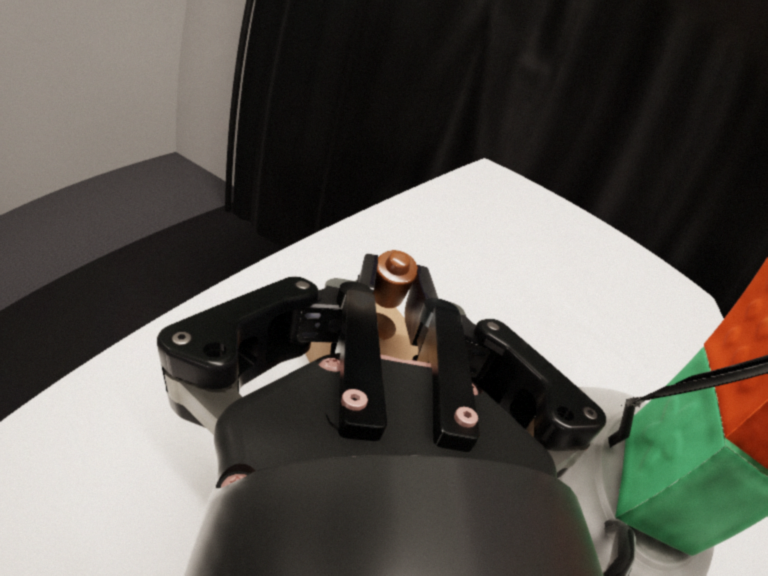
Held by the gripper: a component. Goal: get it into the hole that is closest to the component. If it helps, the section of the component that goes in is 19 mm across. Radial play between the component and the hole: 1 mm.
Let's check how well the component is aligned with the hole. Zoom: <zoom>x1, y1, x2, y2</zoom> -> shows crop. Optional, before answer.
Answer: <zoom>310, 200, 490, 380</zoom>
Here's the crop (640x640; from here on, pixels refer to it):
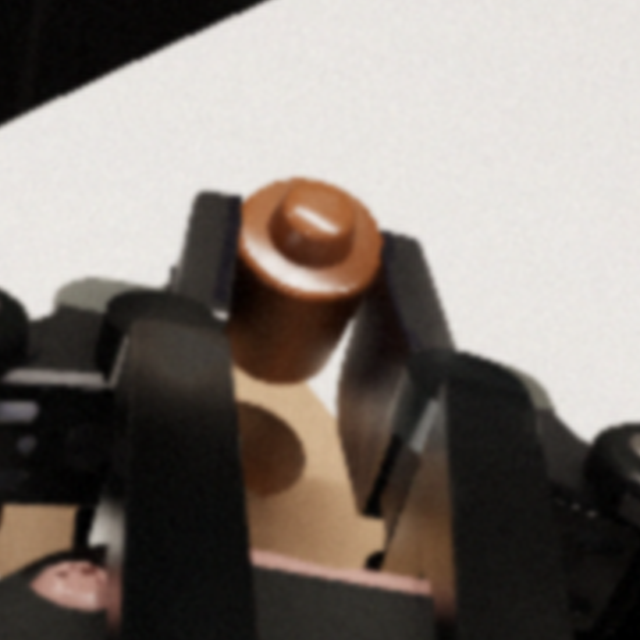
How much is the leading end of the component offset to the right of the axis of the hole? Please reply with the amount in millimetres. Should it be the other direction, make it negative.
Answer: -0.1
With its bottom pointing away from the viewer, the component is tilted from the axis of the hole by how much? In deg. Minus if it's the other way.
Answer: 17
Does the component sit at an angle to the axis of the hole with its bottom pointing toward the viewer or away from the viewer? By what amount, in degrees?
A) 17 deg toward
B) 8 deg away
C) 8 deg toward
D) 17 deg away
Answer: D
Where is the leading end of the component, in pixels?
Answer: [276, 335]
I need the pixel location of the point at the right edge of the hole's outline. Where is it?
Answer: [304, 468]
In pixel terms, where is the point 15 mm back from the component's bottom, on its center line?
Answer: [296, 275]
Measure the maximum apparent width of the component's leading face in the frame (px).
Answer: 119
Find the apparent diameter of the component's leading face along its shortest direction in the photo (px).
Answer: 98
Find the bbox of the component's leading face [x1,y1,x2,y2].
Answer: [217, 286, 334, 387]
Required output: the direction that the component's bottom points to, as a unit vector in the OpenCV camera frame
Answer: [-0.17, 0.55, 0.82]
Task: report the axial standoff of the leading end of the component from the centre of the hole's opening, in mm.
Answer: 23.0
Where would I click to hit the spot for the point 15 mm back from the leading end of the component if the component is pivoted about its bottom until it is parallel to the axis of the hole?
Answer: [304, 253]
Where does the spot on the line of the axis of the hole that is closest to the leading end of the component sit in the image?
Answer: [277, 335]
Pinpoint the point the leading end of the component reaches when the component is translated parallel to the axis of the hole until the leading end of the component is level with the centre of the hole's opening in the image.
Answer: [239, 446]
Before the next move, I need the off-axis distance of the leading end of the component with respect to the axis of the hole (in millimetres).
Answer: 0.1
